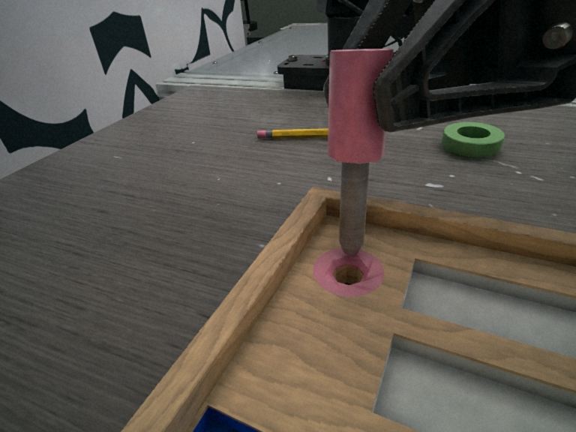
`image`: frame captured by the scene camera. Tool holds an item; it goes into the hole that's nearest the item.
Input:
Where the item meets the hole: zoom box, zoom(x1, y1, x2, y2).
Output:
zoom(280, 170, 420, 310)
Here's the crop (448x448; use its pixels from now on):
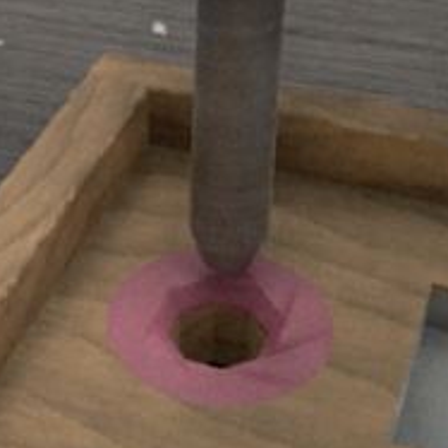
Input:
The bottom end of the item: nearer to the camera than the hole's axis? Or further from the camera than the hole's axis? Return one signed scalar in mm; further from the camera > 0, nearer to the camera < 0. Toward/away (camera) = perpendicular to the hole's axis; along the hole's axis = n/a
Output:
6.9
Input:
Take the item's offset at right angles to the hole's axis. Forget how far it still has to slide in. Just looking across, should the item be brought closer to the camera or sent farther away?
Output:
closer
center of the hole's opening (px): (218, 321)
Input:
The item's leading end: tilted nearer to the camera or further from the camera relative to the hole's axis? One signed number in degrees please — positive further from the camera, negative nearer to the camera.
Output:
-10
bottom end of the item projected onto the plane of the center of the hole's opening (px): (226, 274)
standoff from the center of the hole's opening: 1.8 mm
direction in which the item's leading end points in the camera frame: [0.03, 0.91, 0.42]
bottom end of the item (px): (227, 261)
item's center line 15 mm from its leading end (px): (234, 126)
